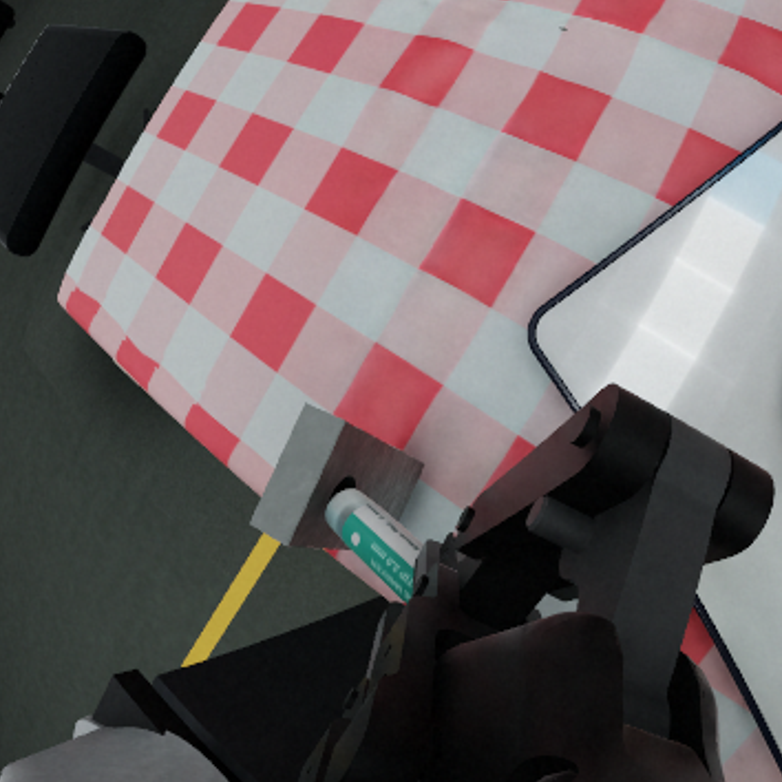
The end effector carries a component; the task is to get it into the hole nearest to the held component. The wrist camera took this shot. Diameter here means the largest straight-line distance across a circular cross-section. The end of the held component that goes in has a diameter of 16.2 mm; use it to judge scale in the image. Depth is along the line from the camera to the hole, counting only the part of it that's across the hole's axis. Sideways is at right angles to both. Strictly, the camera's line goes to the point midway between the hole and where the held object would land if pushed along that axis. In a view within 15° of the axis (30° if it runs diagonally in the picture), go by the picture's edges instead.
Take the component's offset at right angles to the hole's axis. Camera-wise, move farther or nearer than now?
Farther
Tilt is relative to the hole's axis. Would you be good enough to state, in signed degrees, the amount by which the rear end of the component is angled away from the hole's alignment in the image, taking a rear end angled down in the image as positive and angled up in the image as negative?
+12°
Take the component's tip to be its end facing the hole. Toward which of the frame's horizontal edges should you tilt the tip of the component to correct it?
Toward the bottom edge
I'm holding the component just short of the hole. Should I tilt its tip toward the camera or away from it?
Toward the camera.
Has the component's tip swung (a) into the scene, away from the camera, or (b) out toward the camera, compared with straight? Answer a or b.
a
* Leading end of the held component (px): (343, 506)
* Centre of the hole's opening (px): (341, 498)
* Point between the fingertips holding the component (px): (437, 604)
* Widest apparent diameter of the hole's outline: 48 px
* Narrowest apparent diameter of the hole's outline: 21 px
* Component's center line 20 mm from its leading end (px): (377, 539)
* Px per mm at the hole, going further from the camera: 1.2
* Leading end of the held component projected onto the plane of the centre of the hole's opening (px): (329, 499)
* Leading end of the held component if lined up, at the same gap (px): (354, 504)
